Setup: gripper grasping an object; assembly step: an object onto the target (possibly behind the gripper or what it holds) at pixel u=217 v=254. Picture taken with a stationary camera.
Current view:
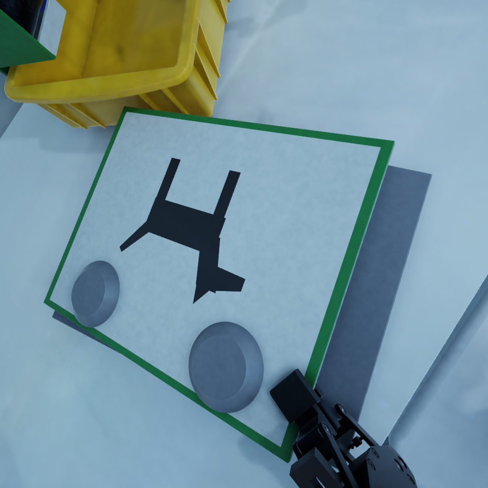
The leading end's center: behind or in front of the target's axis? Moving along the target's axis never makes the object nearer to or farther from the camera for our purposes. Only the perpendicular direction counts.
behind
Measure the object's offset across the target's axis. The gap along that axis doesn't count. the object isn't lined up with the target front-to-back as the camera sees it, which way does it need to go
forward, toward the camera
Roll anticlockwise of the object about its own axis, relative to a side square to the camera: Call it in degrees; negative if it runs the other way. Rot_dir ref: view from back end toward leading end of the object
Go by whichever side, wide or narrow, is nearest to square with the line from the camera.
1
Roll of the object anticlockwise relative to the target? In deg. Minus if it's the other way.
-1
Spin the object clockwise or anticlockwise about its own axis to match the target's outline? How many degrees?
1° anticlockwise
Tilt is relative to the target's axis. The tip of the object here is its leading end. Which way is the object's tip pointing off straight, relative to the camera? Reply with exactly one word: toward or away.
toward
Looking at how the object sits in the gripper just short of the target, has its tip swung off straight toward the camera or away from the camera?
Its tip has swung 9° toward the camera.
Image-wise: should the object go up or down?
Down
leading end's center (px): (187,238)
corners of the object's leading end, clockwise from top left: (127,108), (395,143), (290,461), (47,303)
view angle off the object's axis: 37°
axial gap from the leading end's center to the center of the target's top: 25.8 mm
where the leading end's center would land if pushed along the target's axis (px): (202,245)
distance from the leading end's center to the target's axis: 14.5 mm
